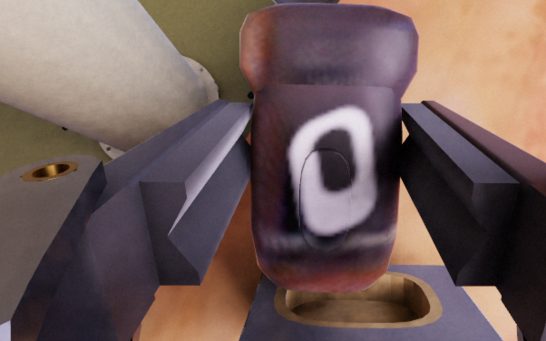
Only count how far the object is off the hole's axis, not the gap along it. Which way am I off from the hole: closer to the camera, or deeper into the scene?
Deeper into the scene.

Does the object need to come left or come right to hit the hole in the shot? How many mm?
Right, 11.3 mm
